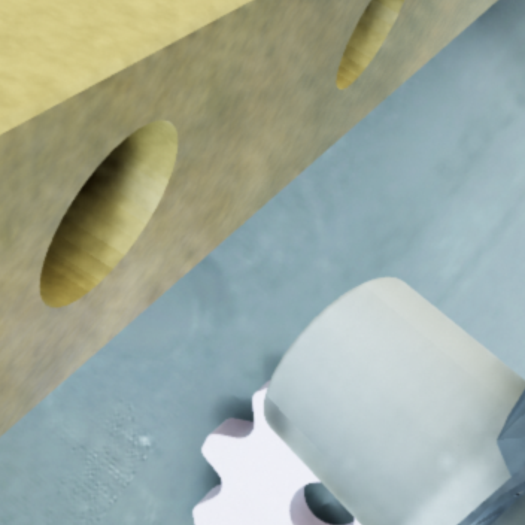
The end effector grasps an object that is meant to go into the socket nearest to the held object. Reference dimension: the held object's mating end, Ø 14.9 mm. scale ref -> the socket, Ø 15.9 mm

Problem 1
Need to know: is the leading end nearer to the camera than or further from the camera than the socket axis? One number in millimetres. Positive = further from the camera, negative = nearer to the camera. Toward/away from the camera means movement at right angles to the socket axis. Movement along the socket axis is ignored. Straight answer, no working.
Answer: -0.5
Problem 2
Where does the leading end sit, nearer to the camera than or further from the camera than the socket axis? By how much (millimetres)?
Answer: nearer, 0.5 mm
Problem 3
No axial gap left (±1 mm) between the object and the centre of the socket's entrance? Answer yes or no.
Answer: no
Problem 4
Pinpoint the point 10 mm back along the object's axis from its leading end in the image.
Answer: [436, 445]
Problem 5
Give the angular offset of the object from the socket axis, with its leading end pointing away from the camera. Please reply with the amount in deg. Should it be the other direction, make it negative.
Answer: 18
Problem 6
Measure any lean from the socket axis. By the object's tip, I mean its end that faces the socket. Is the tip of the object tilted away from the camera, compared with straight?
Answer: Yes
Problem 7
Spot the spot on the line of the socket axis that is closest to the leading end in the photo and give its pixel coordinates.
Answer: [336, 353]
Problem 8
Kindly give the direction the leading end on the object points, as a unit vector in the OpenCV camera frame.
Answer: [-0.71, -0.58, 0.40]
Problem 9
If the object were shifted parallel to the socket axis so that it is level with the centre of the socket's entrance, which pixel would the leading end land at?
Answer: [111, 213]
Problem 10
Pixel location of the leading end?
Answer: [336, 352]
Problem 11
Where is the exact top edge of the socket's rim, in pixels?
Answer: [173, 124]
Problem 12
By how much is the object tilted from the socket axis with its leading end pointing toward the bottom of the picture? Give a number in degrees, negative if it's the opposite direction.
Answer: -10
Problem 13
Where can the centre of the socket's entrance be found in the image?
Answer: [112, 214]
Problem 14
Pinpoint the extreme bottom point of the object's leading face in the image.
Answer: [271, 427]
